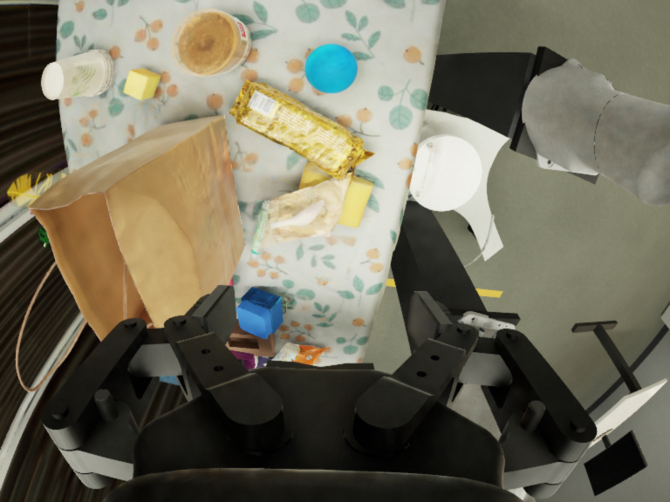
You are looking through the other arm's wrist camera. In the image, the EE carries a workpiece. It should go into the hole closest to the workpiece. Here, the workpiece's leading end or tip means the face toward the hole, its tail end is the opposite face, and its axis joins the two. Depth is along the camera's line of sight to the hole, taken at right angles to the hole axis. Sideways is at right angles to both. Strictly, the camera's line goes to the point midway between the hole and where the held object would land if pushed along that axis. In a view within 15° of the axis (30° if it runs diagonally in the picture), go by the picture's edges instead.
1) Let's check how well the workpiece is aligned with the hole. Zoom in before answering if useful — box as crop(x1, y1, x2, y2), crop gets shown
crop(200, 310, 300, 410)
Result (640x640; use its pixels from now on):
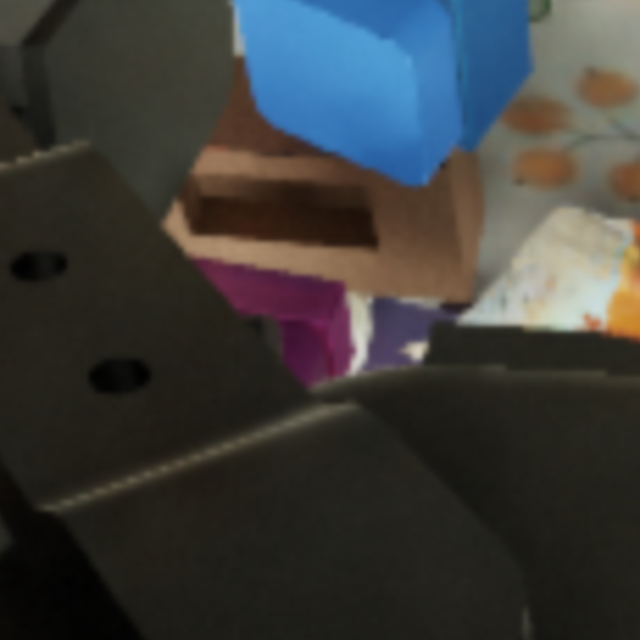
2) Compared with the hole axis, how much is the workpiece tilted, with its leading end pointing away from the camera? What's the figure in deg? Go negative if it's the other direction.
7.6
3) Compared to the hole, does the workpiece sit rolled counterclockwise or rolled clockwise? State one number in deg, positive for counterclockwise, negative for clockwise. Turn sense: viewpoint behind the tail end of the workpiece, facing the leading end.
-0.4
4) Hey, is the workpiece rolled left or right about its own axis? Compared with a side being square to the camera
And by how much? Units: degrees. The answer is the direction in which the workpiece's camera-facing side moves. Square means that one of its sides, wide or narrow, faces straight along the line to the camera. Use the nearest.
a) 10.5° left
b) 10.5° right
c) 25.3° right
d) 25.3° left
d
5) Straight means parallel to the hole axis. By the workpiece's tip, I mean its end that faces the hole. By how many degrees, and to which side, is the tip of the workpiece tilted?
8.4° to the right
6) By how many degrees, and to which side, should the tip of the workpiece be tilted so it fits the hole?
8.4° to the left
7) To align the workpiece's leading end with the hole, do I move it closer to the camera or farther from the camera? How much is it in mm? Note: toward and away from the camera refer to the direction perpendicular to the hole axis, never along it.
Can't tell exactly from this view: somewhere between 5.0 mm closer and 8.0 mm farther. I'd look again from closer, or from another side.
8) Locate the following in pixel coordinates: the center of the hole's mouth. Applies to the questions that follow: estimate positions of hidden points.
(275, 211)
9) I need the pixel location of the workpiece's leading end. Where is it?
(252, 302)
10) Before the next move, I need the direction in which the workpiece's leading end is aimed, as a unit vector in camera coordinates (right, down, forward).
[0.08, -0.40, 0.91]
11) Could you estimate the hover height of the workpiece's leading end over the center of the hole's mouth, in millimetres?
35.6
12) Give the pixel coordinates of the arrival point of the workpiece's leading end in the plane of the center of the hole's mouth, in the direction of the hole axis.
(276, 211)
